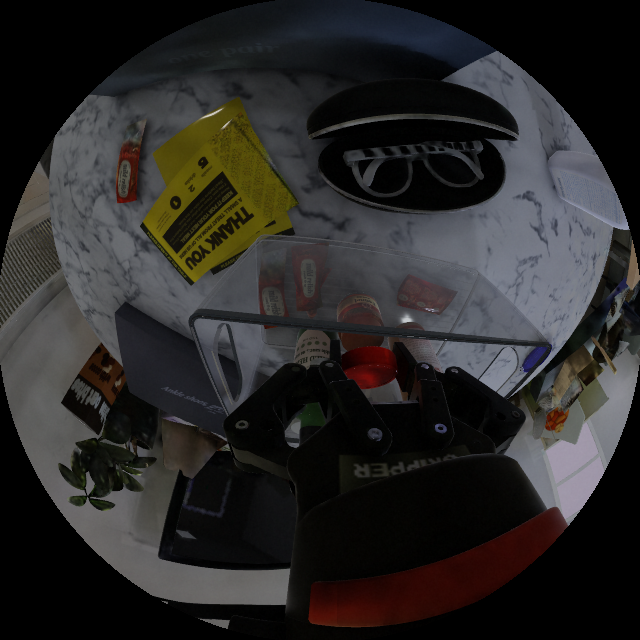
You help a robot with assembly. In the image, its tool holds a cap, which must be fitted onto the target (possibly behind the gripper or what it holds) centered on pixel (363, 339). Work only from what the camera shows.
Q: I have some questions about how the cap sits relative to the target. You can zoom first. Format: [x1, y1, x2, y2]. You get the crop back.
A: [280, 250, 420, 390]
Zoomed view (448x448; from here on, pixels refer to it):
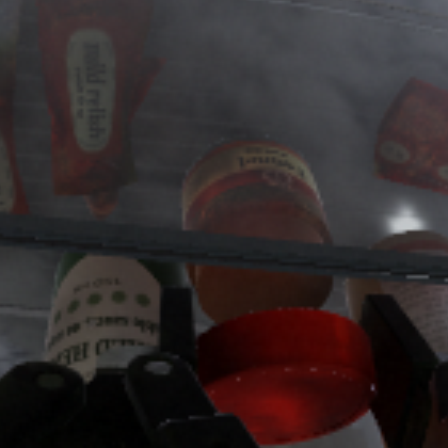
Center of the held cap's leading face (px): (276, 360)
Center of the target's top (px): (265, 287)
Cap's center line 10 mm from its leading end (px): (280, 398)
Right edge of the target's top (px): (333, 274)
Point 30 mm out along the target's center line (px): (279, 368)
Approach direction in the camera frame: [0.02, -0.63, 0.78]
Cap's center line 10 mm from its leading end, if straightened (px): (281, 394)
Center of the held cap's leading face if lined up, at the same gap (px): (284, 398)
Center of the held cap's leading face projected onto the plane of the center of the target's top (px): (256, 248)
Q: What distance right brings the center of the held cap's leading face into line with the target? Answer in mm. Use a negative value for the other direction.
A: 0.5
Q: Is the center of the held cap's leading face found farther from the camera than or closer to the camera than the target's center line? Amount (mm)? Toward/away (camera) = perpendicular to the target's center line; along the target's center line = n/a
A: Closer, 15.7 mm
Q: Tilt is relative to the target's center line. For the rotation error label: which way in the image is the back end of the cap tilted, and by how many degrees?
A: Left, 2.7°
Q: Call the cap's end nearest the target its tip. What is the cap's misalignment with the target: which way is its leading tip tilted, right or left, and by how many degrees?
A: Right, 2.7 degrees
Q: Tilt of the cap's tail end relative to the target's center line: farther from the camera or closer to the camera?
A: Farther
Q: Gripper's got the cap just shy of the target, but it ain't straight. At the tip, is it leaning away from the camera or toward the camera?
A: Toward
